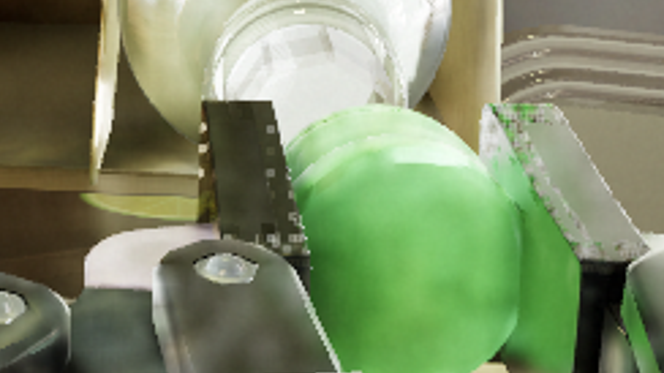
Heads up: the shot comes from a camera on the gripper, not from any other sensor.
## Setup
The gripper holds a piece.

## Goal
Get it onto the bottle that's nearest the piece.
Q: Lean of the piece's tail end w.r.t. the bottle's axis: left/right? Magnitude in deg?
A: Right, 4 deg
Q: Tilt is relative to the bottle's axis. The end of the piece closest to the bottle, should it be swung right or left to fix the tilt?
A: It should be swung right.
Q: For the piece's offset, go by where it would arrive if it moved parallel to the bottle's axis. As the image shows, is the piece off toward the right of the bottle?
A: Yes
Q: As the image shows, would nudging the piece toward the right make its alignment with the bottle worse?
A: Yes
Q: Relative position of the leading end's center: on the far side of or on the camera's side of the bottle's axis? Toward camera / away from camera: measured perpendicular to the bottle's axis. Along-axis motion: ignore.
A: Far side
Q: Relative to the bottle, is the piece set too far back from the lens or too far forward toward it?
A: Too far back from the lens, 7.2 mm.
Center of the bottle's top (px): (315,137)
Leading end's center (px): (371,218)
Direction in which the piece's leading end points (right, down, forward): [0.01, -0.17, 0.99]
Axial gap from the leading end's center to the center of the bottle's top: 0.94 cm
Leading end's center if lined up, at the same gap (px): (322,164)
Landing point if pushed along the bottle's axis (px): (362,189)
